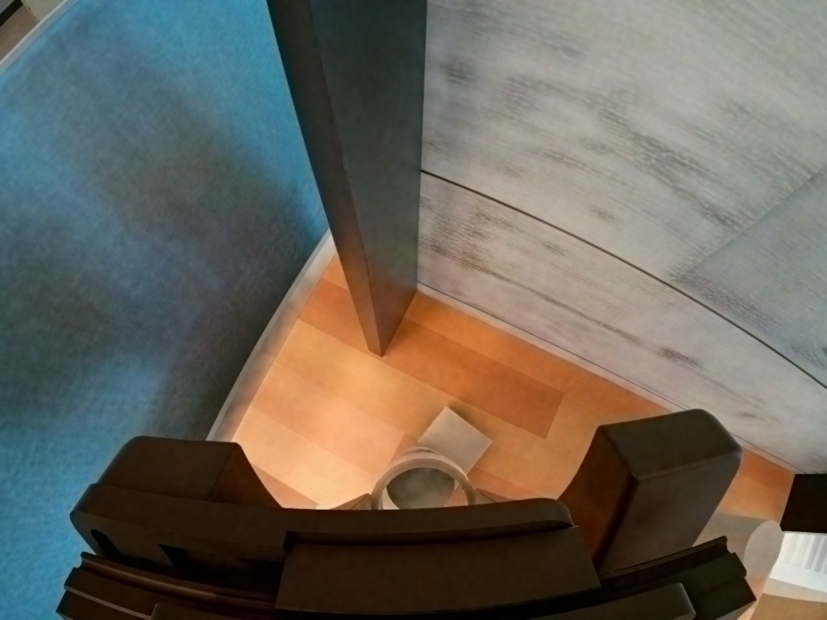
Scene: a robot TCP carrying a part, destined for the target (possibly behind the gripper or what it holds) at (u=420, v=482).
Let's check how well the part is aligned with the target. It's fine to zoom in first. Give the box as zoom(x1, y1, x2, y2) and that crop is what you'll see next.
zoom(360, 430, 530, 600)
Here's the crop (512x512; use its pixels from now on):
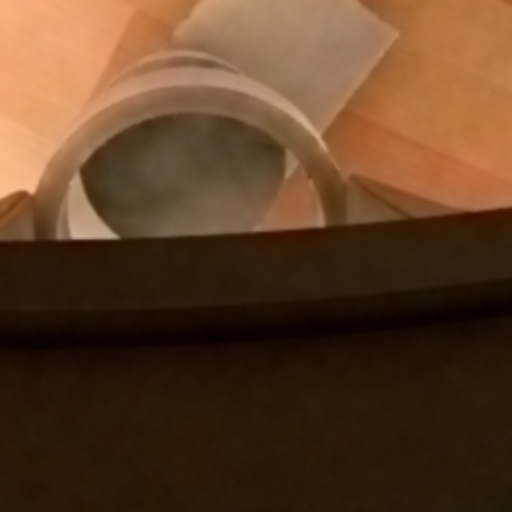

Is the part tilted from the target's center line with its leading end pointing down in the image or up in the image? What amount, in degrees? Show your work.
Leading end at [189, 209]
10 mm back along its center line: [190, 229]
If it were straight, that would be at [191, 222]
The difference has a component of 7.5 px down in the image
At about 7.5 px/mm, that's 7.5 / 7.5 = 1.0 mm
Its rear end leans asin(1.0 / 10) = 6° that way, so its leading end points up in the image
=> Up, 6°

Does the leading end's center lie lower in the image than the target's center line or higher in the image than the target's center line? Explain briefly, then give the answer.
Leading end at [189, 209], target at [182, 158]
Gap along the axis ≈ 3.7 mm
Pushed straight on, it lands at [189, 205]
Its miss has a component of 46.9 px down in the image
Scale that way ≈ 6.99 px/mm
Offset = 46.9 / 6.99 = 6.7 mm
=> Lower

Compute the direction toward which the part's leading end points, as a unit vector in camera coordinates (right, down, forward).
[0.01, 0.20, 0.98]
